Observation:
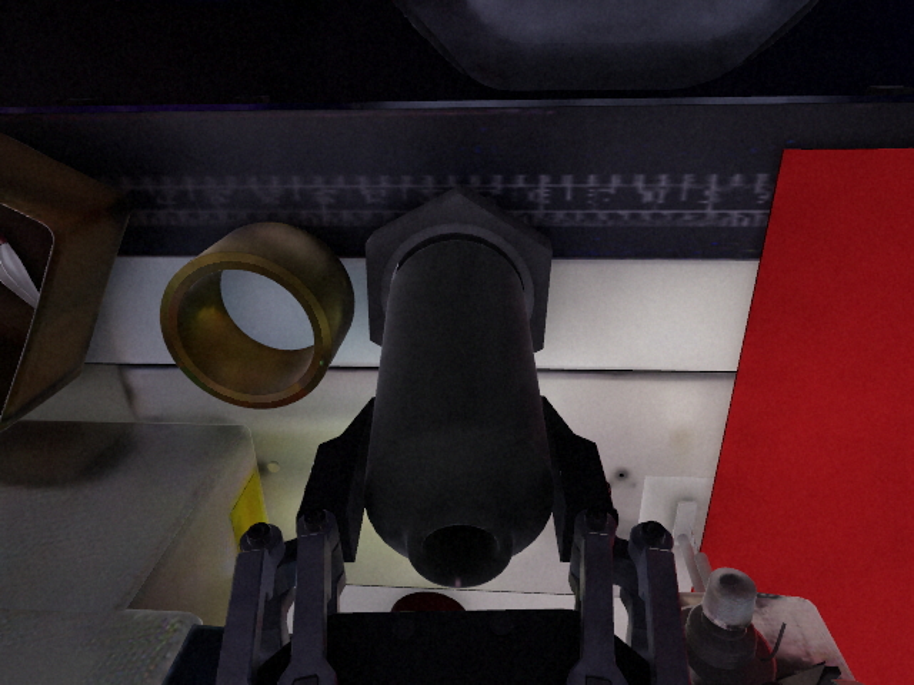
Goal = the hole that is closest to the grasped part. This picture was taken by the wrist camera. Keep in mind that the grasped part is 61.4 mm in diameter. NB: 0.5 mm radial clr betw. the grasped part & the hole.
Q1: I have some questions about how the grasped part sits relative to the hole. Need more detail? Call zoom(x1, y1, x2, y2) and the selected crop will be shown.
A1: zoom(220, 140, 680, 600)
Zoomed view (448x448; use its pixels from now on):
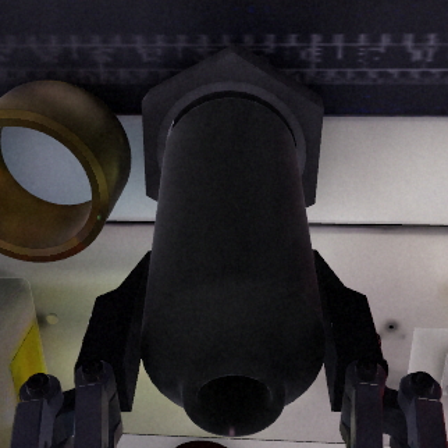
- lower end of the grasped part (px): [230, 158]
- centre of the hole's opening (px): [230, 154]
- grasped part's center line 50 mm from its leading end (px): [231, 214]
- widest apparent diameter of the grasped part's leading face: 130 px
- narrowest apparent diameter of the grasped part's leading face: 117 px
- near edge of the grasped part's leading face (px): [242, 97]
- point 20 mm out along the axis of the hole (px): [227, 171]
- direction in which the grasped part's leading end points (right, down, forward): [-0.01, -0.50, 0.87]
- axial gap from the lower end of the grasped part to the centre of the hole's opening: 3.5 mm
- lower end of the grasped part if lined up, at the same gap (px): [230, 157]
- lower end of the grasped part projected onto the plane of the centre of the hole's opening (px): [231, 155]
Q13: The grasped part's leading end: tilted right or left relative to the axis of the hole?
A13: left
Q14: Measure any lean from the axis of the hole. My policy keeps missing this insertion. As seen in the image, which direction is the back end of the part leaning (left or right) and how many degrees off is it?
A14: Right, 5 degrees
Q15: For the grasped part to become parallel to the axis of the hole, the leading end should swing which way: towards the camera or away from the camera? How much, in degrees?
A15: away, 3°
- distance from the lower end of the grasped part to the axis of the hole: 0.5 mm
